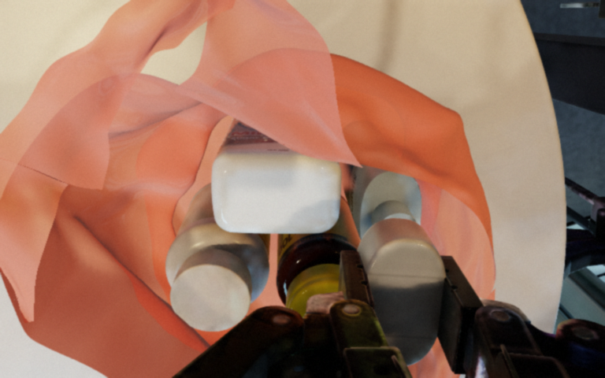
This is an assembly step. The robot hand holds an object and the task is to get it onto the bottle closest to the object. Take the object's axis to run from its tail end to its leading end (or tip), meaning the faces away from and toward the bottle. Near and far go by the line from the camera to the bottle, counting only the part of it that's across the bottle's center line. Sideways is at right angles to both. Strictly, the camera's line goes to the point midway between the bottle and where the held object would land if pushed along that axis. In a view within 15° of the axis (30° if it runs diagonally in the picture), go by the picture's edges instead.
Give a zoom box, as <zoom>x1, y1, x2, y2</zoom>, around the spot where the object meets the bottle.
<zoom>280, 120, 500, 340</zoom>
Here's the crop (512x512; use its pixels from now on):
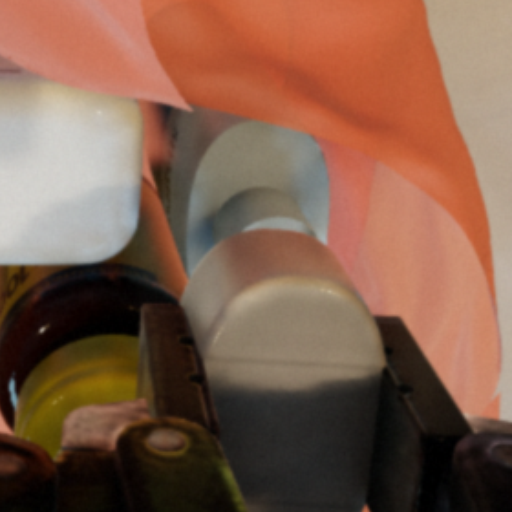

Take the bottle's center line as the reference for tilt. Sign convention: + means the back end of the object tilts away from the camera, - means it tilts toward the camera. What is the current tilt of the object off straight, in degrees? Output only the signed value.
-7

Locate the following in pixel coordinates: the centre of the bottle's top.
(274, 261)

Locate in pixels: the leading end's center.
(259, 367)

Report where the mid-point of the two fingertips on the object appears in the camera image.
(262, 369)

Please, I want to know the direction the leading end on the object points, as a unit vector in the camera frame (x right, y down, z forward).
[0.02, -0.26, 0.96]

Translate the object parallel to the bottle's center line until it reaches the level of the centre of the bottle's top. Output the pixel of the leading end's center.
(220, 265)
